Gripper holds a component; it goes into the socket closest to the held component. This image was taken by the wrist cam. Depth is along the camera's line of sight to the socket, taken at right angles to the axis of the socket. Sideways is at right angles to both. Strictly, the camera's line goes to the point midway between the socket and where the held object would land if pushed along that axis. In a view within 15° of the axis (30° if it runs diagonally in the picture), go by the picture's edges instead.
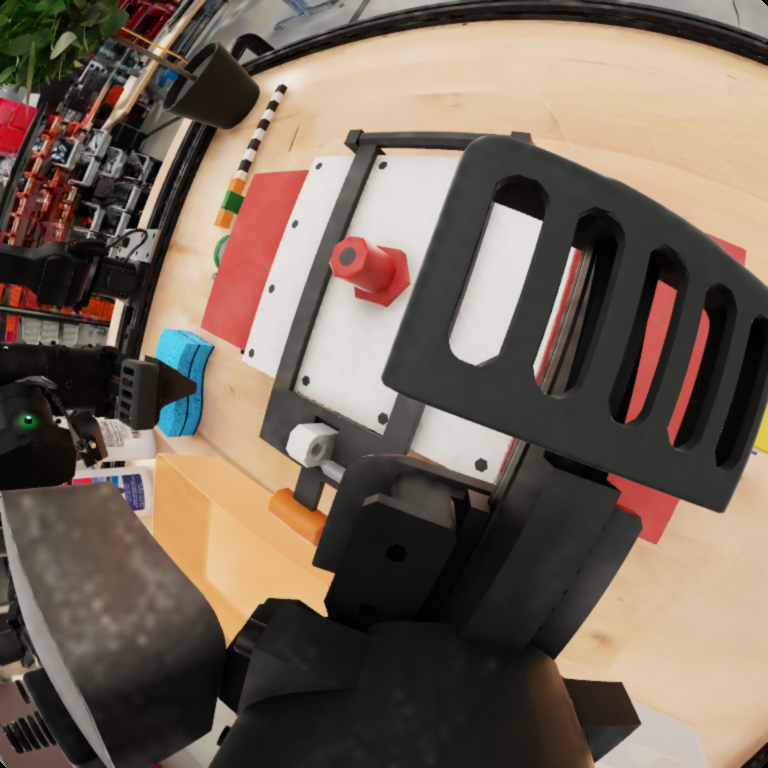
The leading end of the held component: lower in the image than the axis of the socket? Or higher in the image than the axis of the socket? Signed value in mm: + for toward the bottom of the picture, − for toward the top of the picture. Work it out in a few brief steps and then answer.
Leading end at [321, 462], socket at [318, 451]
Gap along the axis ≈ 3.5 mm
Pushed straight in, it lands at [315, 459]
Its miss has a component of 8.4 px toward the bottom of the picture
Scale that way ≈ 2.24 px/mm
Offset = 8.4 / 2.24 = 3.8 mm
Final answer: 3.8
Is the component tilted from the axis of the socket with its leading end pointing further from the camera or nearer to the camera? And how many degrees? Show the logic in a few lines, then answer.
If it were straight, the component would be seen about 59° from end-on
It's seen about 57° from end-on
Its rear end leans 59 - 57 = 2° nearer to the camera, so its leading end points further from the camera
Final answer: further, 2 deg
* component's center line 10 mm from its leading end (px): [338, 473]
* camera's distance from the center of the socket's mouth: 16.5 cm
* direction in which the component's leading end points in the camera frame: [-0.80, -0.34, 0.49]
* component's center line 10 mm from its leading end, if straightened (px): [338, 473]
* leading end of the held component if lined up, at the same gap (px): [324, 454]
